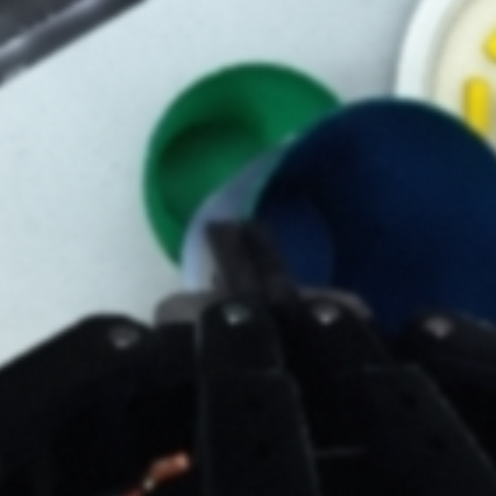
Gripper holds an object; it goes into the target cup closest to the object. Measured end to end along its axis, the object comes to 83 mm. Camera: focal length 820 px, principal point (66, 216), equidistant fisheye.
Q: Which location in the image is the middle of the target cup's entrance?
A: (262, 182)
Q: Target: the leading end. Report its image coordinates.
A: (260, 259)
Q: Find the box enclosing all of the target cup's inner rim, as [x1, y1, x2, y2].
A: [147, 66, 368, 297]
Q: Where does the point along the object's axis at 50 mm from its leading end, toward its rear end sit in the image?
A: (333, 268)
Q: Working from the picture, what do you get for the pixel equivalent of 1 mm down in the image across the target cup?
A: 3.1
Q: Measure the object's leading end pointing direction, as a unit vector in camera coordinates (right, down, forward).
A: [-0.15, 0.00, 0.99]
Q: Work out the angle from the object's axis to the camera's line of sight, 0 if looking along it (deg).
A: 22°
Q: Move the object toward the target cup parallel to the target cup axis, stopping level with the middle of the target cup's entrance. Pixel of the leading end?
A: (249, 254)
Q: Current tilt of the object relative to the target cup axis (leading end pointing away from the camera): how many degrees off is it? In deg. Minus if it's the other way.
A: -6
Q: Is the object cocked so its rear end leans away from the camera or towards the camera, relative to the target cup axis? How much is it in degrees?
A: Away, 6°
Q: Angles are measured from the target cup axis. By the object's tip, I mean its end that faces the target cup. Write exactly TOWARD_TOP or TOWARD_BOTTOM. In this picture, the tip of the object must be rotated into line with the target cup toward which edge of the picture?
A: TOWARD_TOP
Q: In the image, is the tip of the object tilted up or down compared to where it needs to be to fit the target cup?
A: down
